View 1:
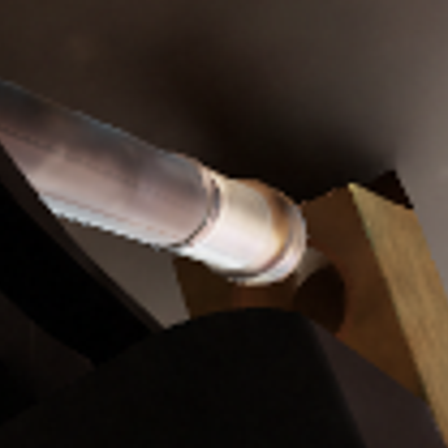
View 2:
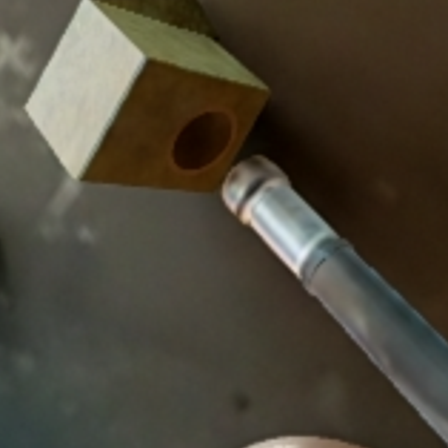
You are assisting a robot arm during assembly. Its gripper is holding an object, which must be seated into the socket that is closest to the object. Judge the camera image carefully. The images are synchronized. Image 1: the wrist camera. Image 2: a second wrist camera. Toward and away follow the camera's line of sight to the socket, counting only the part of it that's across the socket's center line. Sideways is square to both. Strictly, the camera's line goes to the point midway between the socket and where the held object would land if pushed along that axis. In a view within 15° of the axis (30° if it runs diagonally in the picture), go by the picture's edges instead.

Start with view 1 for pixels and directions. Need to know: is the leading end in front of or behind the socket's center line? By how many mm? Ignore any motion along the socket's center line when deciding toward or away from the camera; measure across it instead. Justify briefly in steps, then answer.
View 1: leading end at [264, 238], socket at [292, 301]
View 2: leading end at [243, 177], socket at [203, 141]
Let g be the gap along the axis, d the offset away from view 1's camera, and s the offset downward in view 1
s ≈ -7.1 mm
In view 1 it looks 5.8 mm out along the axis: 0.38 g + 0.93 d + 0.03 s = 5.8
In view 2 it looks 12.3 mm out along the axis: 0.76 g + 0.14 d - 0.64 s = 12.3
Solving: g = 9.7 mm, d = 2.5 mm
=> 2.5 mm behind

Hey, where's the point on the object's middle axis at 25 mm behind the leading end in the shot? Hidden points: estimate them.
[188, 209]

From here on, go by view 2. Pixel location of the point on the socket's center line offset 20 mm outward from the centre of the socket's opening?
[252, 193]

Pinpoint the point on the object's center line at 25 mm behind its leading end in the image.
[311, 248]

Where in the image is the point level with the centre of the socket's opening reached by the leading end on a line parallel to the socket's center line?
[220, 153]

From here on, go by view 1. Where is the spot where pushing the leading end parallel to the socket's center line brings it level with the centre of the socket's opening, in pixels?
[291, 247]
